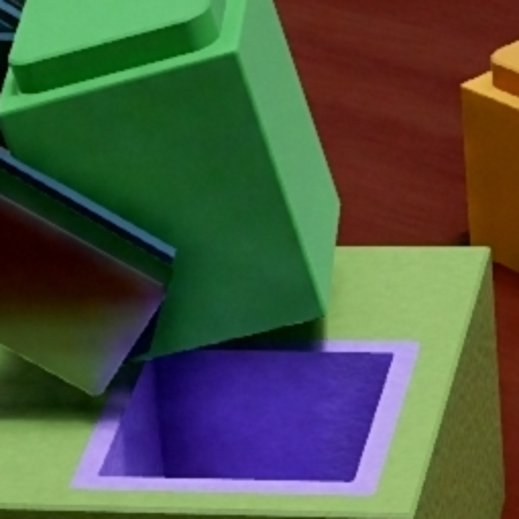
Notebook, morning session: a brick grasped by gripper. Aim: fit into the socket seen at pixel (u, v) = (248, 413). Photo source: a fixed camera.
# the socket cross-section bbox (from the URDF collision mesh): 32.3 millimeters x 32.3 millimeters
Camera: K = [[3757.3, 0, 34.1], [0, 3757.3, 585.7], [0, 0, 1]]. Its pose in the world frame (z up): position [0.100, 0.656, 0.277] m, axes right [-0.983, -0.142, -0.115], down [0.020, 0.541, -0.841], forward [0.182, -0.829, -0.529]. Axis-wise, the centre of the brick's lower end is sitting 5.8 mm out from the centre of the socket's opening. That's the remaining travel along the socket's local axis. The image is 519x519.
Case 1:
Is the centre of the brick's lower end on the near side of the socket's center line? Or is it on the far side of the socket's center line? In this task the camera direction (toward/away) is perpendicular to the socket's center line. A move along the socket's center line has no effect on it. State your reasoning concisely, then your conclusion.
Lower end at (218, 286), socket at (248, 413)
Gap along the axis ≈ 5.8 mm
Pushed straight in, it lands at (222, 325)
Its miss has a component of 89.7 px to the far side
Scale that way ≈ 3.75 px/mm
Offset = 89.7 / 3.75 = 23.9 mm
Answer: Far side
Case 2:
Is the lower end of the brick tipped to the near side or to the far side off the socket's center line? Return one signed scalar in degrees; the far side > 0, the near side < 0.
-2
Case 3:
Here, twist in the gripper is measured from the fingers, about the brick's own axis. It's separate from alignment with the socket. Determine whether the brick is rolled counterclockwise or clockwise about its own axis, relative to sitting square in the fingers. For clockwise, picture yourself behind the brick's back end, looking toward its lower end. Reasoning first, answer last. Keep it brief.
Across its lower end, its midline runs from (105, 315) to (334, 258)
Square in the fingers, that would run from (107, 308) to (333, 264)
So it's rolled about 6° counterclockwise
Answer: Counterclockwise
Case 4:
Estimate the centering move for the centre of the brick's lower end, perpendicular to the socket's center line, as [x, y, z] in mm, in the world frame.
[-5.7, 23.4, 0.0]
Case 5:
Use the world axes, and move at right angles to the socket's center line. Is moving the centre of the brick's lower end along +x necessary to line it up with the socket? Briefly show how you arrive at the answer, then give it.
Move right ≈ 2.2 mm, along [-0.99, -0.15, 0.00]
Move to the far side ≈ -23.9 mm, along [0.15, -0.99, 0.00]
x: 2.2 × -0.99 + -23.9 × 0.15 = -5.8 mm
Answer: No
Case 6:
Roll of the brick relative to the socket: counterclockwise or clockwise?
Counterclockwise
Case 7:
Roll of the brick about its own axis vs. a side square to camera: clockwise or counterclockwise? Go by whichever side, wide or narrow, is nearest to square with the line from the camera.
Clockwise
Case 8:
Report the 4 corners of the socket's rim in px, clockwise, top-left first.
(151, 349), (394, 352), (353, 482), (97, 476)
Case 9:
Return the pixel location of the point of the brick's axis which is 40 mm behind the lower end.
(123, 17)
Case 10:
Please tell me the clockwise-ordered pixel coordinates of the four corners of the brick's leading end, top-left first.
(117, 259), (341, 202), (327, 316), (92, 373)
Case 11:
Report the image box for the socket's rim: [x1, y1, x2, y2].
[97, 349, 394, 482]
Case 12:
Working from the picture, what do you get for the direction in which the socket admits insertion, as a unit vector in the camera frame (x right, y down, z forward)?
[0.12, 0.84, 0.53]
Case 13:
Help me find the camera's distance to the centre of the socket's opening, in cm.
47.8 cm
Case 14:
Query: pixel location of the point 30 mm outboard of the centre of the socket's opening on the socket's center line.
(227, 201)
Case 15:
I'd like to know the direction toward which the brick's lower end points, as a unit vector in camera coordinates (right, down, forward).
[0.33, 0.81, 0.48]
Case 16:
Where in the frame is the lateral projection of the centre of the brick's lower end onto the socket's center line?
(244, 373)
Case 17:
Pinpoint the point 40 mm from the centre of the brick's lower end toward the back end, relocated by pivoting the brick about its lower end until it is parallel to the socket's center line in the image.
(190, 6)
